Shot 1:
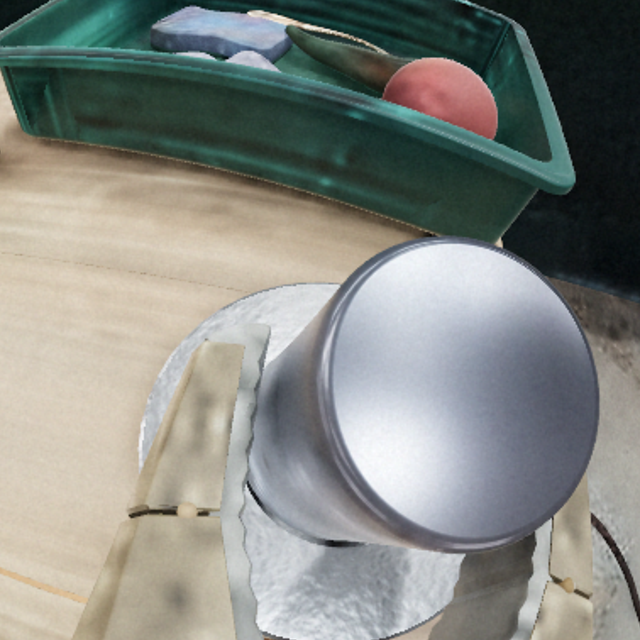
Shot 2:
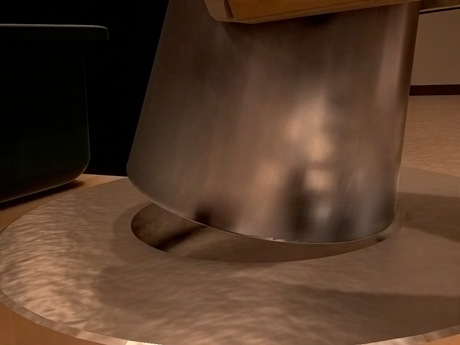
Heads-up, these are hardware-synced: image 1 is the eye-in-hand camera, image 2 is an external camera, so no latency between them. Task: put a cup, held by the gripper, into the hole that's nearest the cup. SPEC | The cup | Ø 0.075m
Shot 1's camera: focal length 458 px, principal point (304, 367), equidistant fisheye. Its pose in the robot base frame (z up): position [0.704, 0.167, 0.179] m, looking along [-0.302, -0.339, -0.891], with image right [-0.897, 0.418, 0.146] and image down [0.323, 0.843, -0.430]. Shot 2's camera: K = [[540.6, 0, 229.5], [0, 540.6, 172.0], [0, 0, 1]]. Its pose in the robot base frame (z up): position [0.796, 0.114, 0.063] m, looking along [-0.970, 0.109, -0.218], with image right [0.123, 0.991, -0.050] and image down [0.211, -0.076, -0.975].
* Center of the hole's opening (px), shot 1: (340, 445)
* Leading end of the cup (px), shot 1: (344, 436)
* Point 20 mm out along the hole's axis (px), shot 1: (353, 429)
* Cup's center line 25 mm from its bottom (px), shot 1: (359, 430)
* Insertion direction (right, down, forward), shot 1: [-0.15, 0.43, 0.89]
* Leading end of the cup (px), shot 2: (260, 183)
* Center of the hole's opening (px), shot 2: (265, 211)
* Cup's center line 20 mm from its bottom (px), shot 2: (273, 114)
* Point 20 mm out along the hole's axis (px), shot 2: (263, 142)
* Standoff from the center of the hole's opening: 8.4 mm
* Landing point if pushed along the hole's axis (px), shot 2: (261, 212)
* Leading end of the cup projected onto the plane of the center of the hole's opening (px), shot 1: (339, 442)
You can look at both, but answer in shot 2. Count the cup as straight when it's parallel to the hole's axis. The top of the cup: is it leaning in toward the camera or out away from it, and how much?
In toward the camera, 5.4 degrees
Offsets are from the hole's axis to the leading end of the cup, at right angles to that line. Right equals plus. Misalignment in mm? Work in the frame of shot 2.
-1.2 mm
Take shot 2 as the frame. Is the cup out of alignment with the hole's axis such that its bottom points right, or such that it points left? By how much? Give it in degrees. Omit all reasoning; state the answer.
Left, 12.2°
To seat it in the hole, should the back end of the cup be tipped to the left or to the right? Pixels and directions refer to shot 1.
right
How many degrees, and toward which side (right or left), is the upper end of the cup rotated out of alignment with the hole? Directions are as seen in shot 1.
2.0° to the left
